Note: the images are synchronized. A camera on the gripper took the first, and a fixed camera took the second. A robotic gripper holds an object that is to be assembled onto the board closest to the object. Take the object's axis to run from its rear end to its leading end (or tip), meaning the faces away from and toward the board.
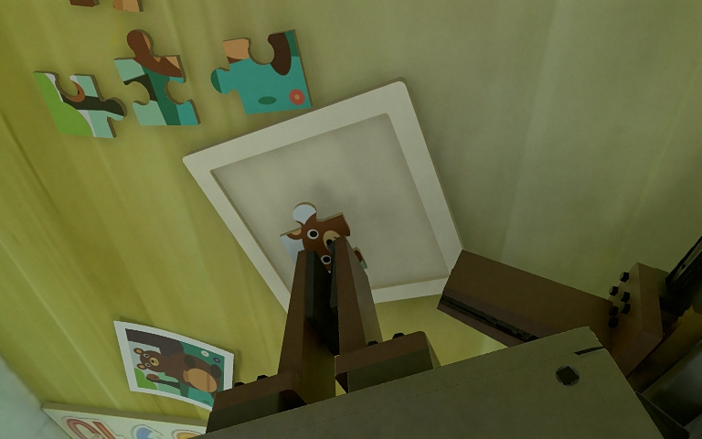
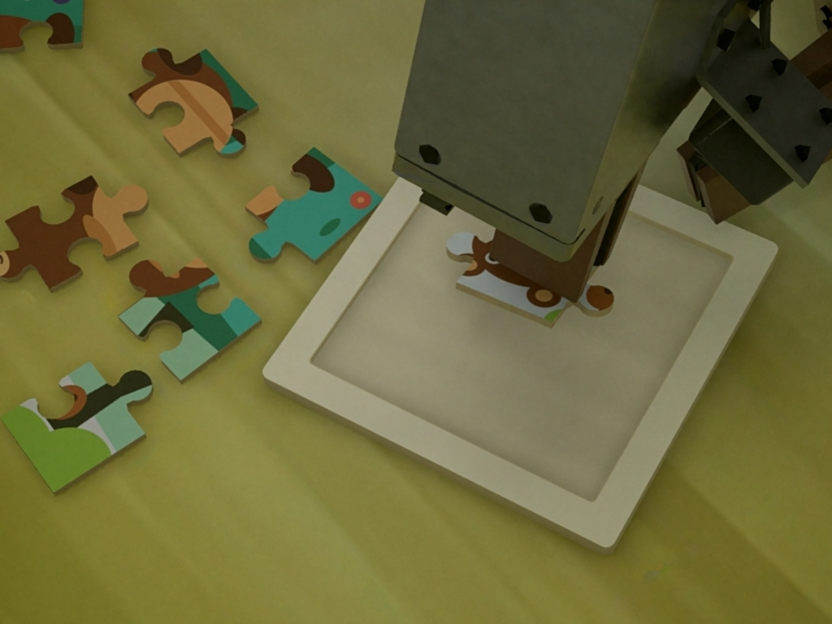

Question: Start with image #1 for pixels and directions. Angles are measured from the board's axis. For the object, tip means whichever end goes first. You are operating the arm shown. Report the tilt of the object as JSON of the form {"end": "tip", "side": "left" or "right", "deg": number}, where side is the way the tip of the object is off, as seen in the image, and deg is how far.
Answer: {"end": "tip", "side": "left", "deg": 7.9}
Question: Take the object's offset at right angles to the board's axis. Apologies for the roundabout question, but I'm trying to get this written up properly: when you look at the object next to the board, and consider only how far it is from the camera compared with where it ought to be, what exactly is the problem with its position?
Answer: It's too far from the camera
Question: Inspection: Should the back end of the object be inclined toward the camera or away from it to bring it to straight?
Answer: The back end should be inclined 12.4° away from the camera.
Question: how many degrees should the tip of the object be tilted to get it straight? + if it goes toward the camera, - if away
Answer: +12.4°
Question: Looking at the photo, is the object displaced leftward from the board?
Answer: No
